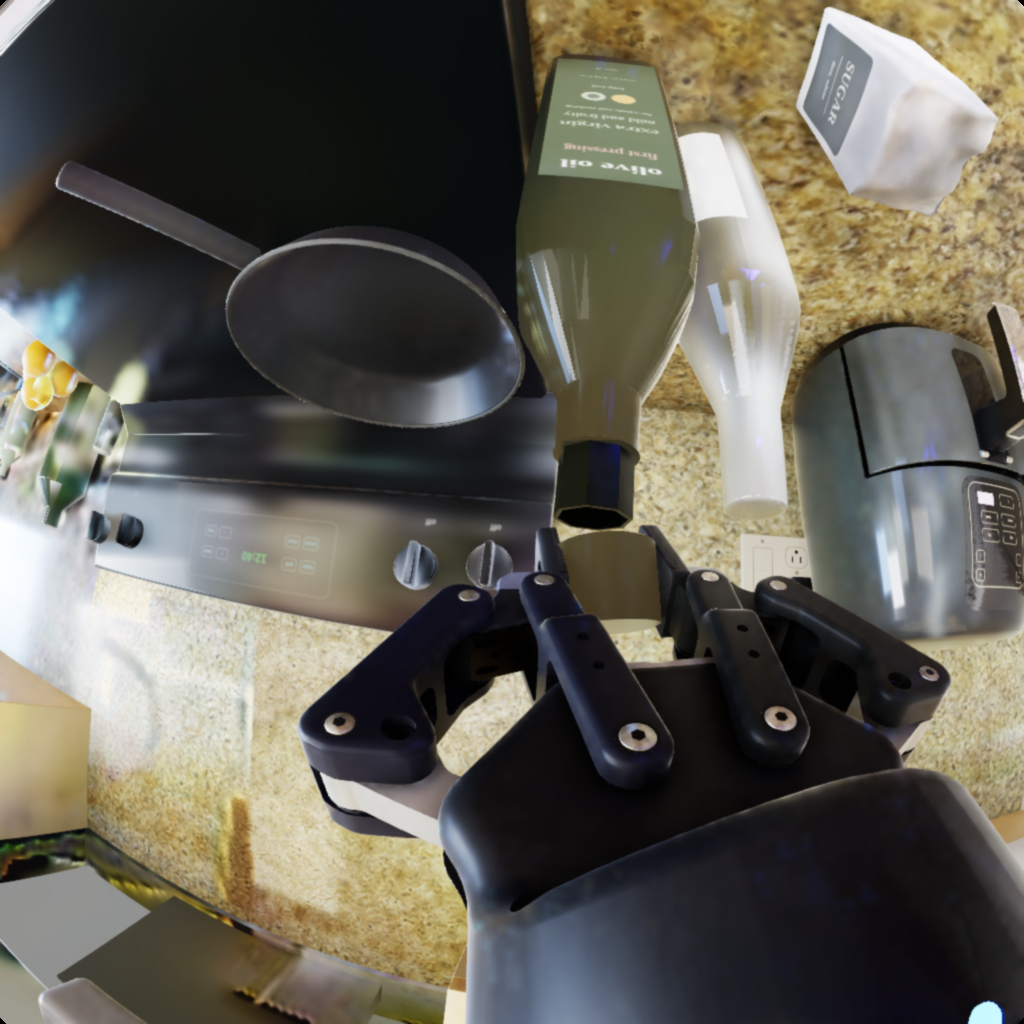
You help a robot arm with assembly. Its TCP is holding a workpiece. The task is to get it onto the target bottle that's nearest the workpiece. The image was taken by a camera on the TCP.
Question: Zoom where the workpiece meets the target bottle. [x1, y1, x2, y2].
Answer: [470, 470, 670, 670]
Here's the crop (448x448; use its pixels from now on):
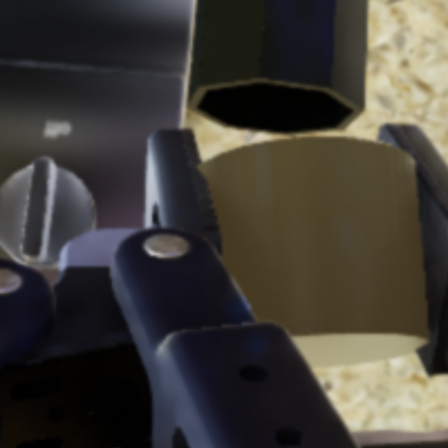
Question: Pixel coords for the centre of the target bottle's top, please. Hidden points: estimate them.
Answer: (273, 109)
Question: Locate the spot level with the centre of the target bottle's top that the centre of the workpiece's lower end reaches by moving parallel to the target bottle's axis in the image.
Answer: (306, 100)
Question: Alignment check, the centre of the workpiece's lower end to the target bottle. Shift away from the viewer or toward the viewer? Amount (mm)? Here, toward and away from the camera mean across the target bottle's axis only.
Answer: away, 5.3 mm
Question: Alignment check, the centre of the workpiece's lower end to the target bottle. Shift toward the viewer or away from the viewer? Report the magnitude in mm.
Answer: away, 5.3 mm
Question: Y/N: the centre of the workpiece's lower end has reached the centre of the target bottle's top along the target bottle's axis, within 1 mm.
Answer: no
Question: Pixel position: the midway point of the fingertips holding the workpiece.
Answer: (281, 182)
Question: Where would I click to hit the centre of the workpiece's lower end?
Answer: (301, 172)
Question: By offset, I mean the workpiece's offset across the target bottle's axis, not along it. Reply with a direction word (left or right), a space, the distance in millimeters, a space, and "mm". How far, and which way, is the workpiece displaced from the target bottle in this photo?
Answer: right 4.6 mm
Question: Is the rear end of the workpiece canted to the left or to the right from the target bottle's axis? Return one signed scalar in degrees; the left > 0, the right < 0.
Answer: -8
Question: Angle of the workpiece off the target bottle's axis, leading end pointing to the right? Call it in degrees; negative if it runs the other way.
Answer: -8
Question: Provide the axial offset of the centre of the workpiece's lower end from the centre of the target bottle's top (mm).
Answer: 10.7 mm
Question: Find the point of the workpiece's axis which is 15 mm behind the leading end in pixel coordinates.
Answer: (307, 277)
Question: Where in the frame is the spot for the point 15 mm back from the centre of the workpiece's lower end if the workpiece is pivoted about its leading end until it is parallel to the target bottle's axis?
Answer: (293, 278)
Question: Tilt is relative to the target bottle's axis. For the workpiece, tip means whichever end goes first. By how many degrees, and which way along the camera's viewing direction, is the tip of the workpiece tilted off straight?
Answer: 2° away from the camera
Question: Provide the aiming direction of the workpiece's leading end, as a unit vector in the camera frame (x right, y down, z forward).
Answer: [-0.01, -0.93, 0.37]
